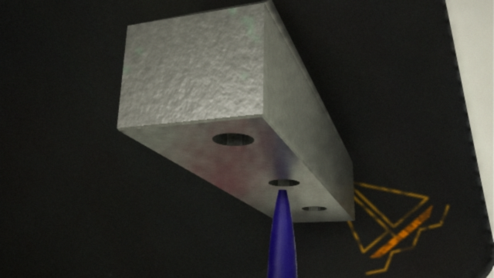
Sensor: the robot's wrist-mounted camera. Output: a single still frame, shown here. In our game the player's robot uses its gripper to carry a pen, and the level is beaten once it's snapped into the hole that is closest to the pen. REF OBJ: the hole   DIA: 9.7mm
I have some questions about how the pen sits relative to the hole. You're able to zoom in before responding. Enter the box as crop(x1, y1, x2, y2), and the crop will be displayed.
crop(200, 158, 320, 278)
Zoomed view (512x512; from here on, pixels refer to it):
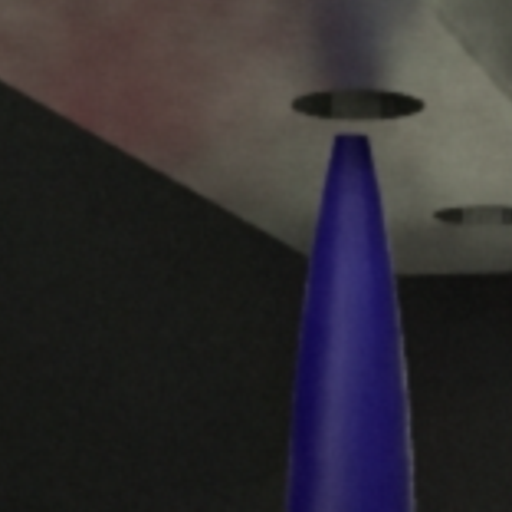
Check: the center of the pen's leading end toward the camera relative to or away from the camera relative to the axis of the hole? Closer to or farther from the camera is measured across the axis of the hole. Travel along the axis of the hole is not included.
Away
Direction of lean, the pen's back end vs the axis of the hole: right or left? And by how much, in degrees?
0 degrees
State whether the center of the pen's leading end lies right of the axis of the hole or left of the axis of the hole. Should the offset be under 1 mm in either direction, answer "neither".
neither
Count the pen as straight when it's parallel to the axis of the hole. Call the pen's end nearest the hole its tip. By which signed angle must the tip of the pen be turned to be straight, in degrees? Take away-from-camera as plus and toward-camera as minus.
+8°
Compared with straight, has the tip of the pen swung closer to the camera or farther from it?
closer
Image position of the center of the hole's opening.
(357, 105)
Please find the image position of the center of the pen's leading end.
(351, 134)
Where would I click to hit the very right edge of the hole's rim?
(425, 106)
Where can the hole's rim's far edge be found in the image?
(357, 120)
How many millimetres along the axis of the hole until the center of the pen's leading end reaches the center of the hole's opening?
1 mm
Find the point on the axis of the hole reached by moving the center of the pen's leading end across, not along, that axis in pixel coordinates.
(357, 124)
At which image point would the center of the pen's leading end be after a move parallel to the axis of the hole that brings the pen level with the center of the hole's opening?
(351, 116)
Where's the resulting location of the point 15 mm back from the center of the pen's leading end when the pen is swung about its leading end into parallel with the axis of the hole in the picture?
(351, 341)
